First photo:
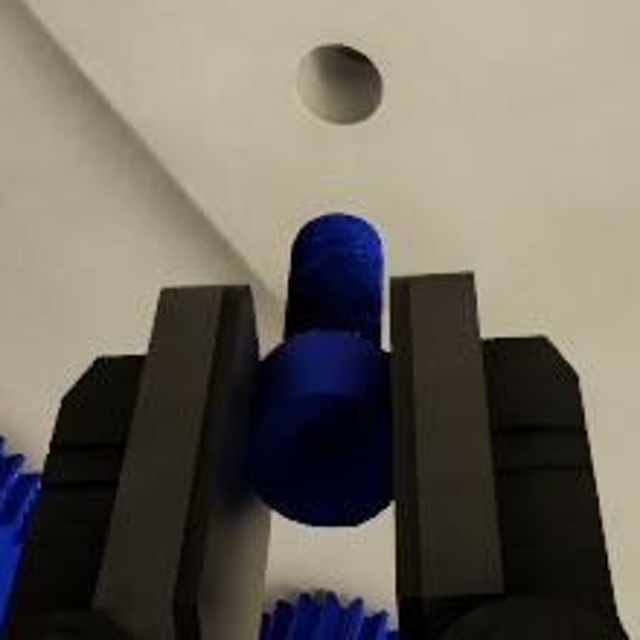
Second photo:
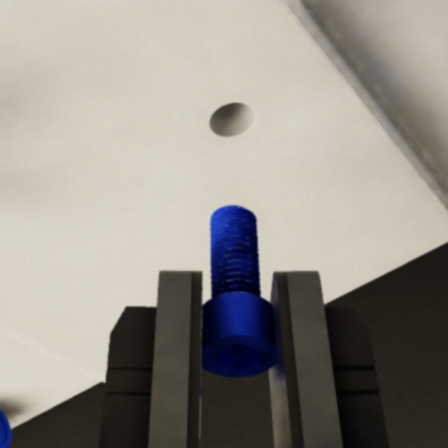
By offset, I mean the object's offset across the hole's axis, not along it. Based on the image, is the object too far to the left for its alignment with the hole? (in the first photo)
No
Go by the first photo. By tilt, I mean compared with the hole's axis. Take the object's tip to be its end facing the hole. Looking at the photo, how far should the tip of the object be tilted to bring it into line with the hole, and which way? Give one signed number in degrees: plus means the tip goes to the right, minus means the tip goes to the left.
9.6°
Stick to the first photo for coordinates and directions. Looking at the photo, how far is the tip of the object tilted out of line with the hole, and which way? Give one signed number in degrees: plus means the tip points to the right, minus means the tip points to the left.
-9.6°
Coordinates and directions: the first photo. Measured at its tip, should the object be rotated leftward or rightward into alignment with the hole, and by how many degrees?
Rightward, 9.6°
